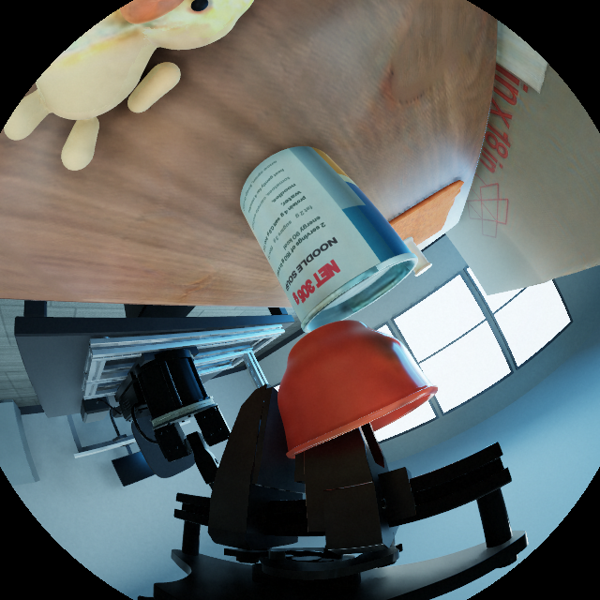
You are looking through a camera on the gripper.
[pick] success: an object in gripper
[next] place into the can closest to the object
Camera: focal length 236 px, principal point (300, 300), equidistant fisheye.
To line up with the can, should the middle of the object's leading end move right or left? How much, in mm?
21 mm right

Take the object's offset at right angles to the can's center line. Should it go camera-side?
No.

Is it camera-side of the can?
Yes.

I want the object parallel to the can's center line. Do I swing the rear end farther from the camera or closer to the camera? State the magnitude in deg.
23° farther

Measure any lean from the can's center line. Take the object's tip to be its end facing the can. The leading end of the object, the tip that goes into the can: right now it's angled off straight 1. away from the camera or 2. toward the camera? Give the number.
1

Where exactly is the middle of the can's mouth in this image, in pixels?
(363, 298)

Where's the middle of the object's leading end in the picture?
(327, 344)

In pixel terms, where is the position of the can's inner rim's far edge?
(363, 308)

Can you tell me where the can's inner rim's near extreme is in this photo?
(362, 282)

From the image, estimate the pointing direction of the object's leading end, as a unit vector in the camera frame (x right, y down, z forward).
[-0.31, -0.71, 0.64]

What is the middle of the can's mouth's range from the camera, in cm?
11.3 cm

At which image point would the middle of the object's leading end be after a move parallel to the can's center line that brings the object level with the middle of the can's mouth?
(310, 313)

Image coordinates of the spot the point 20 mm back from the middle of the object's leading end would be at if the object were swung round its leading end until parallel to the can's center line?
(355, 395)

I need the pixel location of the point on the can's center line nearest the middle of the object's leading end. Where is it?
(376, 320)
